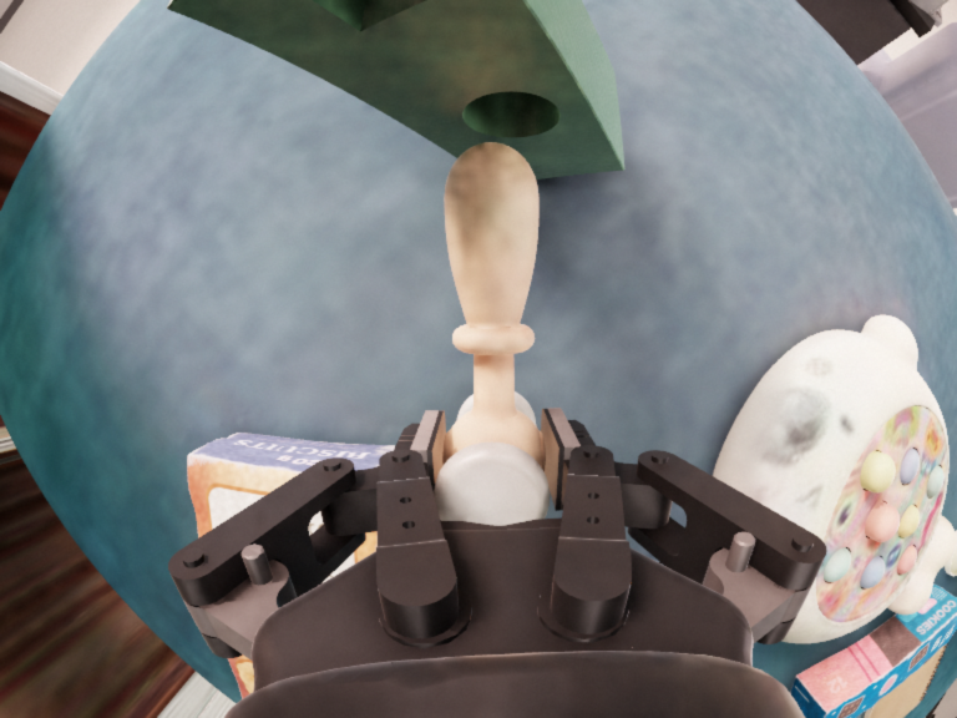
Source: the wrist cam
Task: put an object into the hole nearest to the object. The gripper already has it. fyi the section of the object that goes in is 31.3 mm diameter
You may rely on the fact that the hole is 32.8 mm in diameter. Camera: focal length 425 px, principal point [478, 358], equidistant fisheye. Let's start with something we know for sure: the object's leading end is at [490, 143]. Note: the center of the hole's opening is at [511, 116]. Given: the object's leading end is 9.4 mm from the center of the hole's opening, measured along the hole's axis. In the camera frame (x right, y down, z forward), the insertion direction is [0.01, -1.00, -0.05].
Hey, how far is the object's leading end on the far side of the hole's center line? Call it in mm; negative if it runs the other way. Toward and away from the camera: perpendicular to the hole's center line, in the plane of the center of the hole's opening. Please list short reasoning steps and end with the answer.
Leading end at [490, 143], hole at [511, 116]
Gap along the axis ≈ 9.4 mm
Pushed straight in, it lands at [490, 120]
Its miss has a component of 4.0 px further from the camera
Scale that way ≈ 1.37 px/mm
Offset = 4.0 / 1.37 = 2.9 mm
=> 2.9
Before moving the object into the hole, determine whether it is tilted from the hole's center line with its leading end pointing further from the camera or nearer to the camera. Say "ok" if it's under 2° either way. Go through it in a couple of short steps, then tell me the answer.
If it were straight, the object would be seen about 64° from end-on
It's seen about 72° from end-on
Its tail end leans 72 - 64 = 8° further from the camera, so its leading end points nearer to the camera
=> Nearer
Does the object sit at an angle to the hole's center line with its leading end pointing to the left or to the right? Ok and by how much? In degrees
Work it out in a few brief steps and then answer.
Leading end at [490, 143]
50 mm back along its center line: [492, 289]
If it were straight, that would be at [489, 288]
The difference has a component of 3.1 px to the right
At about 3.08 px/mm, that's 3.1 / 3.08 = 1.0 mm
Its tail end leans asin(1.0 / 50) = 1° that way, so its leading end points to the left
=> 1° left
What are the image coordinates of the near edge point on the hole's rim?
[512, 91]
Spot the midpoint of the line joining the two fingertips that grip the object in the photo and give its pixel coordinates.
[494, 440]
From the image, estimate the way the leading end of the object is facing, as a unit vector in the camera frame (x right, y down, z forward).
[-0.01, -0.98, -0.19]
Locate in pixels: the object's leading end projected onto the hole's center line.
[511, 140]
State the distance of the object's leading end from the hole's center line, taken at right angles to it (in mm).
7.7
